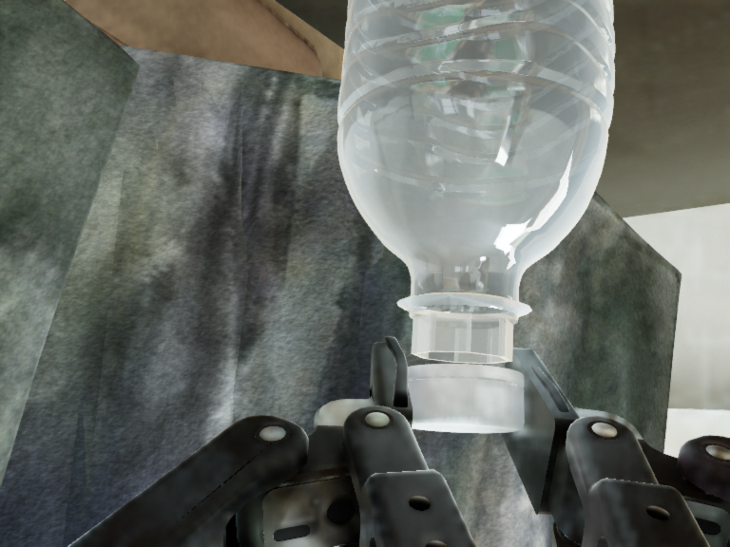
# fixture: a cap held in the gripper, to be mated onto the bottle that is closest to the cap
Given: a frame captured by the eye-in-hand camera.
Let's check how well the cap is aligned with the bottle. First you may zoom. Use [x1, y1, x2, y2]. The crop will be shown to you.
[370, 300, 550, 480]
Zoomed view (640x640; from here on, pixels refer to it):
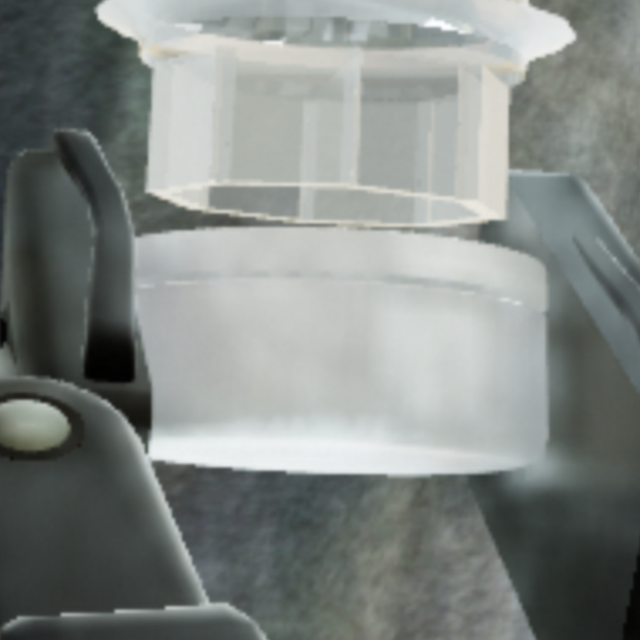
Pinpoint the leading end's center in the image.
(318, 263)
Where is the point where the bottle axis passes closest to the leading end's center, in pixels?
(324, 266)
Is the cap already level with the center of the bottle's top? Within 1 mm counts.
No
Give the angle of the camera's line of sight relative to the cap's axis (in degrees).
81
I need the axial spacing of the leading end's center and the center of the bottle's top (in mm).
3.9
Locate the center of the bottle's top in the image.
(327, 205)
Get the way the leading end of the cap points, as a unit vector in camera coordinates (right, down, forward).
[0.05, -0.96, 0.29]
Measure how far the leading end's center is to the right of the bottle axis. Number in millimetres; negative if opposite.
-0.4
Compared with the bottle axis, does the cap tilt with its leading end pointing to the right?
No
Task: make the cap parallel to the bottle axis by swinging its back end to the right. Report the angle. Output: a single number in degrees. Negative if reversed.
-2
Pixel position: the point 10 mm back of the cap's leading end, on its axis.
(316, 422)
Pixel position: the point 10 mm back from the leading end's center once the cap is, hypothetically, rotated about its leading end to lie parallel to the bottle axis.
(311, 422)
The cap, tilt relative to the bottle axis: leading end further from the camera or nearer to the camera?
Further
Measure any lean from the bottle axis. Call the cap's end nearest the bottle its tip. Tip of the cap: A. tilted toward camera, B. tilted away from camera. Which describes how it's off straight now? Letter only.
B
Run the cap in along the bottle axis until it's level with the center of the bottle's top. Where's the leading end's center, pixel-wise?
(320, 202)
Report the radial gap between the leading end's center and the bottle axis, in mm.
1.8
